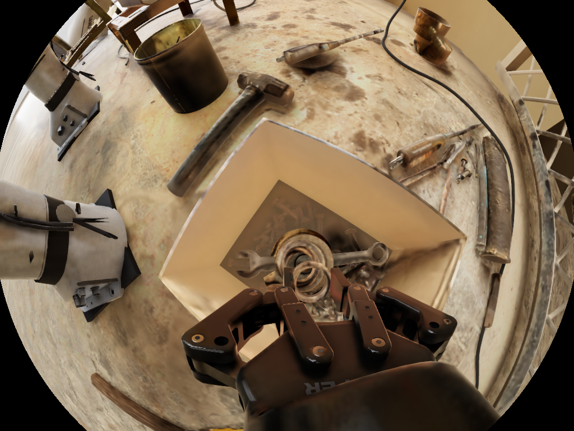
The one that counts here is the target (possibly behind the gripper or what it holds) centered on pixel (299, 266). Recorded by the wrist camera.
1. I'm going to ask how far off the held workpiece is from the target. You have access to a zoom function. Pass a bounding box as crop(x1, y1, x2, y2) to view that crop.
crop(200, 200, 340, 340)
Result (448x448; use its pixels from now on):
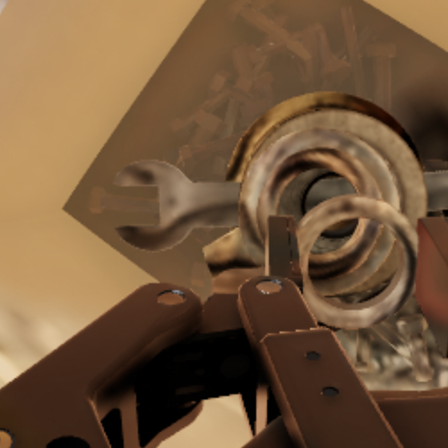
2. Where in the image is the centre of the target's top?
[319, 214]
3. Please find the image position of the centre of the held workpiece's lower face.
[352, 259]
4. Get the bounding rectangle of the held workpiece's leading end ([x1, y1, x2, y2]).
[285, 194, 418, 322]
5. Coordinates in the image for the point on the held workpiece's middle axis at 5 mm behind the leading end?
[355, 264]
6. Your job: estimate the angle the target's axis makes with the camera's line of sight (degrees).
4 degrees
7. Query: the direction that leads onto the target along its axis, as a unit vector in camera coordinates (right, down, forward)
[0.03, 0.19, 0.98]
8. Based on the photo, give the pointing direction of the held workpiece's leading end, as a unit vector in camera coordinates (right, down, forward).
[-0.04, 0.06, 1.00]
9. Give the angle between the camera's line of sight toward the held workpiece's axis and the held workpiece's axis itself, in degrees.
17 degrees
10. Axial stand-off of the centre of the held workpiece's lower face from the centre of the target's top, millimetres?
Unclear from nearly end-on: probably 0 to 11 mm. A side view would help.
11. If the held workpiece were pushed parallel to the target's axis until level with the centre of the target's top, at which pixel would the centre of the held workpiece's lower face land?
[351, 258]
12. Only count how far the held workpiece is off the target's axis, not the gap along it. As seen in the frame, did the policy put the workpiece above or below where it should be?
Below
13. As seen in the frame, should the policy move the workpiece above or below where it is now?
Above
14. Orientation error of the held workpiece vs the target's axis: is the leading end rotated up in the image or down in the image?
up
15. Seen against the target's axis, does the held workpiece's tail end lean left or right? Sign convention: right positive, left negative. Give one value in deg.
4
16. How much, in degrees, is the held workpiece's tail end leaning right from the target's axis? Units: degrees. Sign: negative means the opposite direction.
4
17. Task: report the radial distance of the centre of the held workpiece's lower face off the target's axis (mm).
15 mm
